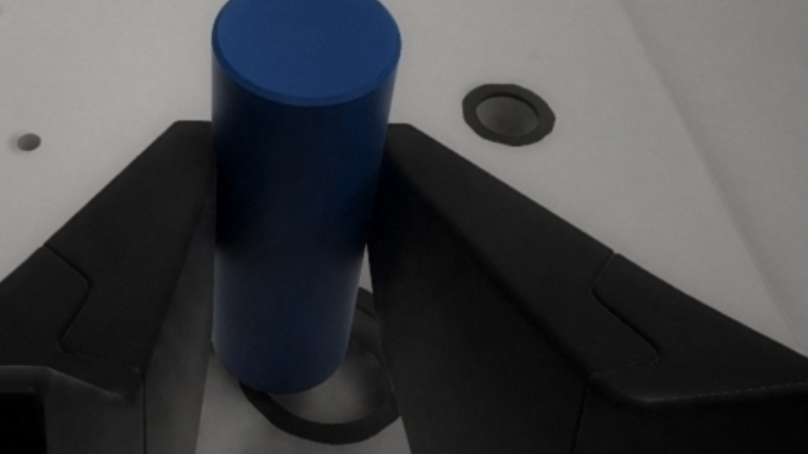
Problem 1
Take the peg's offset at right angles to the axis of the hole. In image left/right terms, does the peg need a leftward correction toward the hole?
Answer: No
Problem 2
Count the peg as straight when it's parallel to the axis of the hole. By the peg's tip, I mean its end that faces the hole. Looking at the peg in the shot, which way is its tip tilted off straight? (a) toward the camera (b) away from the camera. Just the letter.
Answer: b
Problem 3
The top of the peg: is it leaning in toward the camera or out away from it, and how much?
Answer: In toward the camera, 2 degrees
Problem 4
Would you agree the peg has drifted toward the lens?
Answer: No
